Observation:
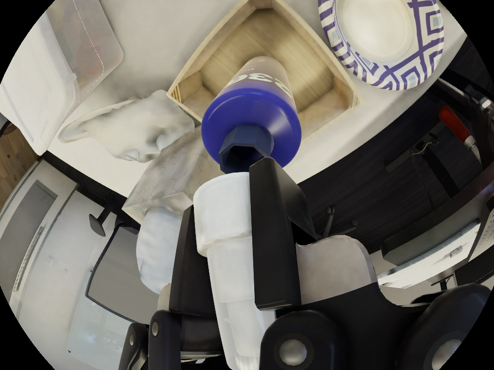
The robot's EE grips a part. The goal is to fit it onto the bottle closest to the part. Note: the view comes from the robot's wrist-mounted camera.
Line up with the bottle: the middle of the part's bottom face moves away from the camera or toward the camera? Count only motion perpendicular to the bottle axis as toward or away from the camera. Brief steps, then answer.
Leading end at (235,197), bottle at (243,164)
Gap along the axis ≈ 19.1 mm
Pushed straight on, it lands at (243,161)
Its miss has a component of 3.0 px toward the camera
Scale that way ≈ 1.86 px/mm
Offset = 3.0 / 1.86 = 1.6 mm
So: Away

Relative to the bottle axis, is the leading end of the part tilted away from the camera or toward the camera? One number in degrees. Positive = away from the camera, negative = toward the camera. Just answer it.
-7

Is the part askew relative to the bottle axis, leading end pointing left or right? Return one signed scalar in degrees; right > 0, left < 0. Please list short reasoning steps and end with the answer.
Leading end at (235,197)
30 mm back along its center line: (253,290)
If it were straight, that would be at (216,289)
The difference has a component of 38.1 px right
At about 3.83 px/mm, that's 38.1 / 3.83 = 9.9 mm
Its back end leans asin(9.9 / 30) = 19° that way, so its leading end points left
So: -19

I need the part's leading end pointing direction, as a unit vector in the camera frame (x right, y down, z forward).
[-0.19, -0.82, 0.54]
